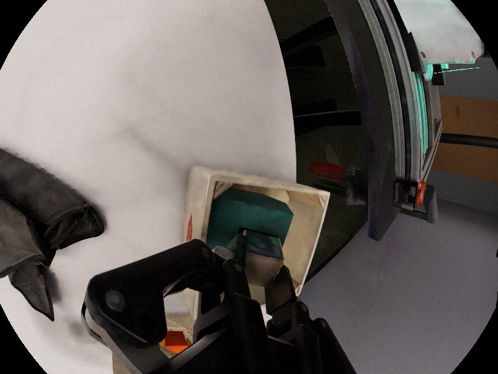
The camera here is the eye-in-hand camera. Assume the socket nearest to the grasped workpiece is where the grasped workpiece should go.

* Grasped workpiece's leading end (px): (256, 248)
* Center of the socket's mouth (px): (253, 248)
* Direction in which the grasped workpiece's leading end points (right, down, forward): [0.01, -0.30, 0.95]
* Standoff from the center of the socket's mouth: 4.2 mm
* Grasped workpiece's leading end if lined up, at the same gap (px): (254, 250)
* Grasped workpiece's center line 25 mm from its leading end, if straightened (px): (257, 265)
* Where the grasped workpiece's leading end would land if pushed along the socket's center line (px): (256, 245)
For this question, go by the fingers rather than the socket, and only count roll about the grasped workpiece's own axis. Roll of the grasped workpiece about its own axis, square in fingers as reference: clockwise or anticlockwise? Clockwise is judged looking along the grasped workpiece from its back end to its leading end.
Anticlockwise
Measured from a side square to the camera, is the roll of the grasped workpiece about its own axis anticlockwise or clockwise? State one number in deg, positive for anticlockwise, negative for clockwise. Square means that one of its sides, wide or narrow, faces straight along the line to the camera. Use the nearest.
-19.6
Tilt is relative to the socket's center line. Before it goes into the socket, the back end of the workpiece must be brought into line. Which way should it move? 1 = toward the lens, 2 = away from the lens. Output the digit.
1
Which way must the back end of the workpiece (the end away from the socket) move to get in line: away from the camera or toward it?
Toward it
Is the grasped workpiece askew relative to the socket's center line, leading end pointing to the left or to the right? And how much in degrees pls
Right, 0.6°
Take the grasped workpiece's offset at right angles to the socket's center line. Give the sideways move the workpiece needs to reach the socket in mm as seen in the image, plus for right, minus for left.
-2.3 mm
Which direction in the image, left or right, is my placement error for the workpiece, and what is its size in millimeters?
Right, 2.3 mm
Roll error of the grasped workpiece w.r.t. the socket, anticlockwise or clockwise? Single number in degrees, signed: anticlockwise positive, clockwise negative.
-2.3
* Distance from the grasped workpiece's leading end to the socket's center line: 3.1 mm
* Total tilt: 7.4°
